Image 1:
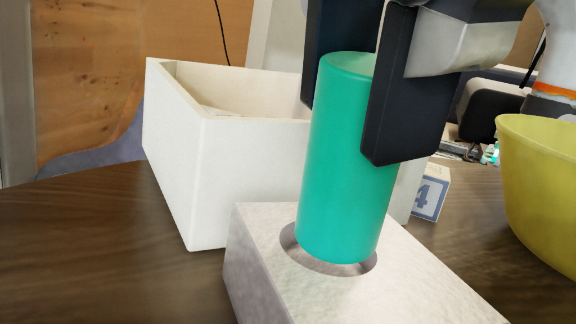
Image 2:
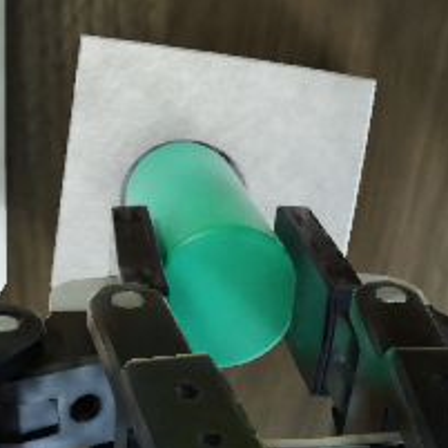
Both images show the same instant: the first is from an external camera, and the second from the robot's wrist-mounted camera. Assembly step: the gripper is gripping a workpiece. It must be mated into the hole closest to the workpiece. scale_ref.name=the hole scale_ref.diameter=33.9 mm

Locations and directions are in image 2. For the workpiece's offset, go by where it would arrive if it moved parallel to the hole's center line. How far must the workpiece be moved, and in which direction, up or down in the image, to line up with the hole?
3 mm down
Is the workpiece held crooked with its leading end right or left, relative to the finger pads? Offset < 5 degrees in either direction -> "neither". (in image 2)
neither
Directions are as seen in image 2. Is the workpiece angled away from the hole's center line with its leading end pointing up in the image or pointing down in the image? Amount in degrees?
Up, 7 degrees
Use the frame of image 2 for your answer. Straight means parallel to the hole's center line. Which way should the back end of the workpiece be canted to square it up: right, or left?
It should be canted left.
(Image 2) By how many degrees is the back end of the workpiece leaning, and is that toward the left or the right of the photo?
5°, toward the right.
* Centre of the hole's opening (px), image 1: (328, 244)
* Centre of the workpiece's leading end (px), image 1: (335, 236)
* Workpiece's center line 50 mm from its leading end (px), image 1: (363, 98)
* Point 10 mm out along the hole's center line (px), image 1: (334, 219)
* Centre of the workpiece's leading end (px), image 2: (182, 197)
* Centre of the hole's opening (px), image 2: (185, 207)
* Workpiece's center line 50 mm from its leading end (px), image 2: (213, 277)
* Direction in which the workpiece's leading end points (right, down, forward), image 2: [0.01, -0.36, 0.93]
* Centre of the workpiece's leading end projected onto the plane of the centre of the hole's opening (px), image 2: (182, 196)
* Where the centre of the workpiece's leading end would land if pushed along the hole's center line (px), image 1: (333, 242)
